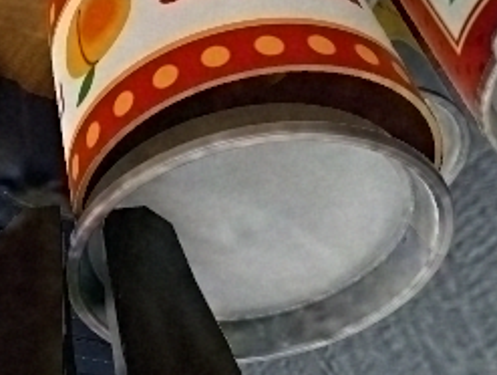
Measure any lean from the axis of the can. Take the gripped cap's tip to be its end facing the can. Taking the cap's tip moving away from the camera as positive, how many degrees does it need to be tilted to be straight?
-2°

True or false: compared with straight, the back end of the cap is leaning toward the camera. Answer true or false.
true

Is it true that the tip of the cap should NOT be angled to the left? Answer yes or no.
no

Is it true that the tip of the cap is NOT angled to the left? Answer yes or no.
yes

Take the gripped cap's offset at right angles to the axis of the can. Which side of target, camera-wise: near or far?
Far.

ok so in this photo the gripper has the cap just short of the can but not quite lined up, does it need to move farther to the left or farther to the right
farther to the right

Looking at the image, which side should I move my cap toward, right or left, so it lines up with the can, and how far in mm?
Right, 3.2 mm
